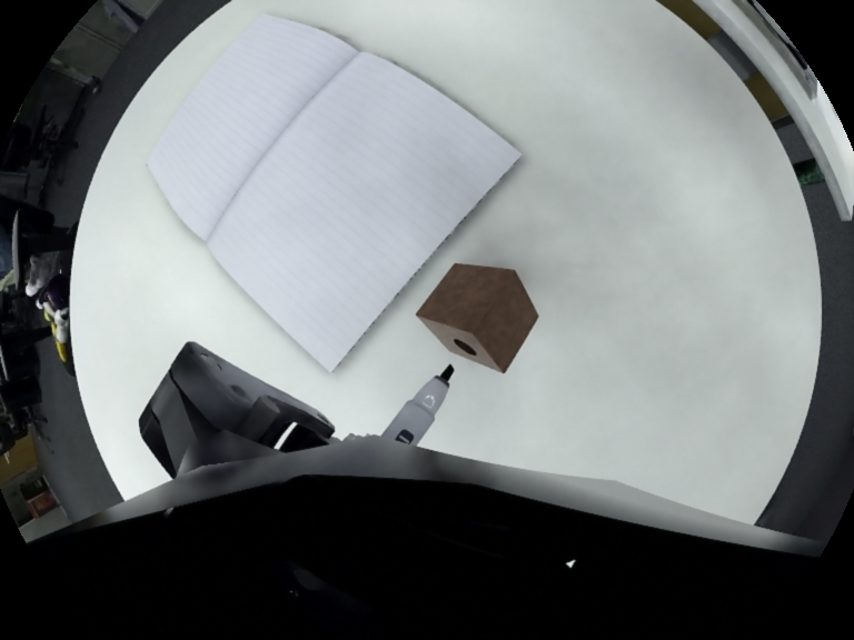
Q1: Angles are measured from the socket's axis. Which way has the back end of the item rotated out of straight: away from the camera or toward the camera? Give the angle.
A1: Toward the camera, 5°
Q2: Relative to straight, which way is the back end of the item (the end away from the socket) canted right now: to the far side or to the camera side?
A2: Camera side
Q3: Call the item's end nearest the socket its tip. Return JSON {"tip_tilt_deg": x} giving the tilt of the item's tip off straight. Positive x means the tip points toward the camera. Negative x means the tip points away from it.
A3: {"tip_tilt_deg": -5}
